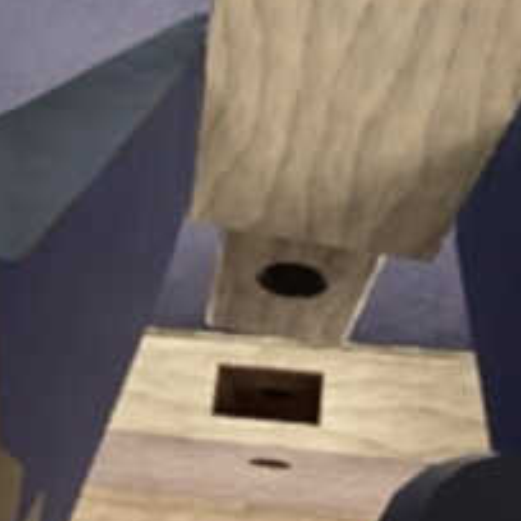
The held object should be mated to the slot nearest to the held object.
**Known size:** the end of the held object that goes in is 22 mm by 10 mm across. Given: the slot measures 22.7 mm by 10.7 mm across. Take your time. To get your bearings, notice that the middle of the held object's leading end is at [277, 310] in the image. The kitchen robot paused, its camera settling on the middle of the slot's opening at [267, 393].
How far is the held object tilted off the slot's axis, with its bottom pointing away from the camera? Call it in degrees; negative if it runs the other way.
-1
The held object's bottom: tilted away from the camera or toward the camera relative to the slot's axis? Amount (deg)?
Toward, 1°
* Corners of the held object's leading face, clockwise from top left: [213, 271], [347, 294], [343, 351], [204, 327]
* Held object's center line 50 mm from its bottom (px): [336, 114]
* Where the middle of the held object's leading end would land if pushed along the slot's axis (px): [302, 421]
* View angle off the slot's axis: 18°
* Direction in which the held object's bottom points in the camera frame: [-0.10, 0.61, 0.79]
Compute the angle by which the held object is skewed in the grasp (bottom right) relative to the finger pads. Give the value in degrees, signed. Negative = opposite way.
0
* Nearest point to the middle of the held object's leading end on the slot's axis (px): [230, 276]
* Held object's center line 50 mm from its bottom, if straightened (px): [237, 138]
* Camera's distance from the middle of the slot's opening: 20.5 cm
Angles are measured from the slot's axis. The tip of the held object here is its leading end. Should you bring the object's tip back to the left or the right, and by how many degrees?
The right, 14°
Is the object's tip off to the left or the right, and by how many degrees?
The left, 14°
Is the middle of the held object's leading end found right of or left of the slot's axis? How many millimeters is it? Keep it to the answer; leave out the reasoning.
Right, 5.8 mm
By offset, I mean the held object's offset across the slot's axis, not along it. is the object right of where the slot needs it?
yes
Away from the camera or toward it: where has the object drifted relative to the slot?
Toward it
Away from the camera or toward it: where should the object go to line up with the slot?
Away from it
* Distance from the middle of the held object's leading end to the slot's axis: 9.8 mm
